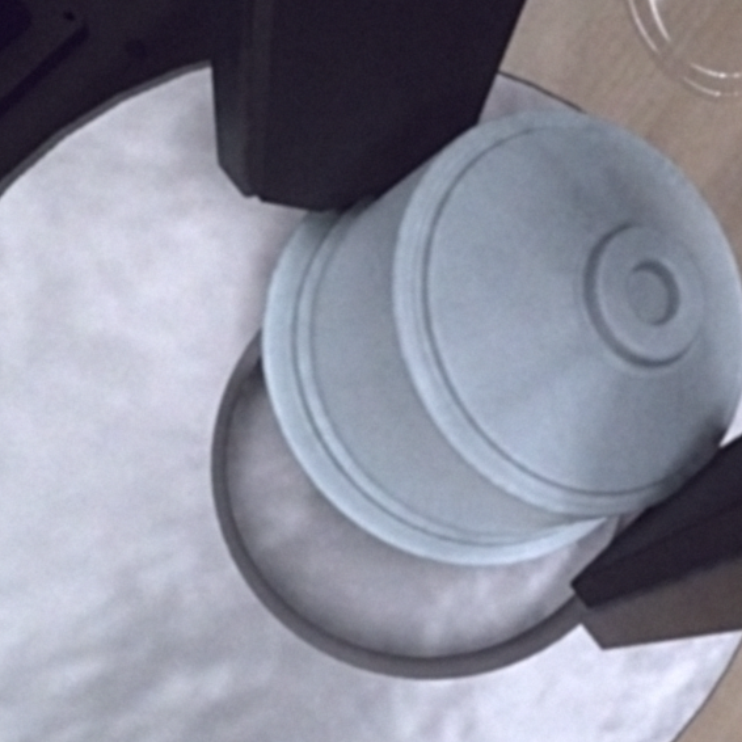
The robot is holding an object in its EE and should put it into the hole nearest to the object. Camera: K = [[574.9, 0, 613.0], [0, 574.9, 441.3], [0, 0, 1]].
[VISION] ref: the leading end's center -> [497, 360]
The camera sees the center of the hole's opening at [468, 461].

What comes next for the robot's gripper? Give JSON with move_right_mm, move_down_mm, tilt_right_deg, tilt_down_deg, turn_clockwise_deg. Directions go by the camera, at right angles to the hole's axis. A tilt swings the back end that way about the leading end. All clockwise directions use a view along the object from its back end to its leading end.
{"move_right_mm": -3.0, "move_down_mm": 13.6, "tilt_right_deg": -7, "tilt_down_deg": 1, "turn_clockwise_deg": 0}
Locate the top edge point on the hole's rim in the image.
[469, 248]
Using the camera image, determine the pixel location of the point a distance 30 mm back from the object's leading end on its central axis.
[615, 309]
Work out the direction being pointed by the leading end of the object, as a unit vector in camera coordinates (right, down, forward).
[-0.53, 0.04, 0.85]
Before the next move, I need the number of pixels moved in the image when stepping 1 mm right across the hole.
7.3
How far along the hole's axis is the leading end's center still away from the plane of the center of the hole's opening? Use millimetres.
Unclear when looking along the axis: probably 0 to 6 mm. A side view would help.
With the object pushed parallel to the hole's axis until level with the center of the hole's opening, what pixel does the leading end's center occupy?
[490, 365]
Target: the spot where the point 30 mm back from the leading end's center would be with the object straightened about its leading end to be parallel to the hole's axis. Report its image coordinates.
[579, 310]
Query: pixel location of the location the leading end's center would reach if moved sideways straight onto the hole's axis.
[474, 461]
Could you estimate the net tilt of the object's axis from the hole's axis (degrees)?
7.0 degrees
